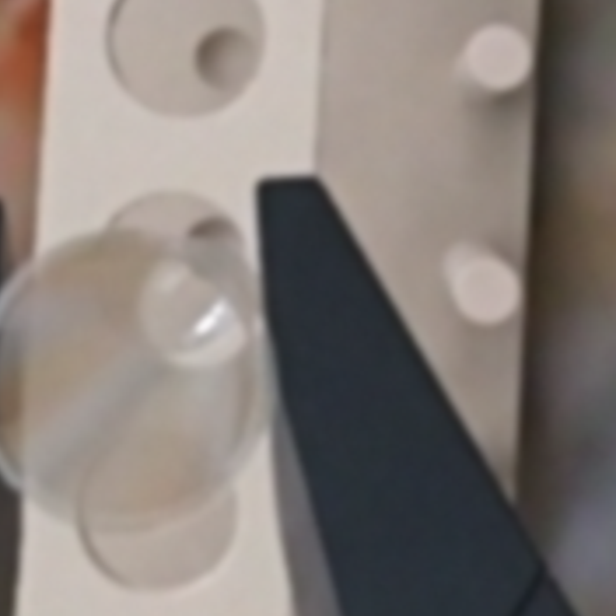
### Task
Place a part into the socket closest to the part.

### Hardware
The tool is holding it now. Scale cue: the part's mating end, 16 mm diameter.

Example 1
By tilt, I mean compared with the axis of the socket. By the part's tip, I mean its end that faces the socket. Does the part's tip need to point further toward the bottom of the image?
No

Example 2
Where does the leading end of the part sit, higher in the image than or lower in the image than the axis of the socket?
Lower

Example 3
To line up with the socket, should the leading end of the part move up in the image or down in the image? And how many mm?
Up, 4 mm

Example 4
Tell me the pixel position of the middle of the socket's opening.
(172, 274)

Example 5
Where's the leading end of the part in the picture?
(198, 306)

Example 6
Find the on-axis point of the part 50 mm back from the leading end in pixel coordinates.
(187, 317)

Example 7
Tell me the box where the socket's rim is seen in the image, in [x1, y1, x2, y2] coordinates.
[92, 193, 253, 355]

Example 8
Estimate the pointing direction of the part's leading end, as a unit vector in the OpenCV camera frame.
[0.02, 0.12, 0.99]

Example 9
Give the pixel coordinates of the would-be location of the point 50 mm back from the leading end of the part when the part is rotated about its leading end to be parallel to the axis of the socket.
(161, 336)

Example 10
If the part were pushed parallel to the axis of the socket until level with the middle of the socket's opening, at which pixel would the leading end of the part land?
(199, 304)
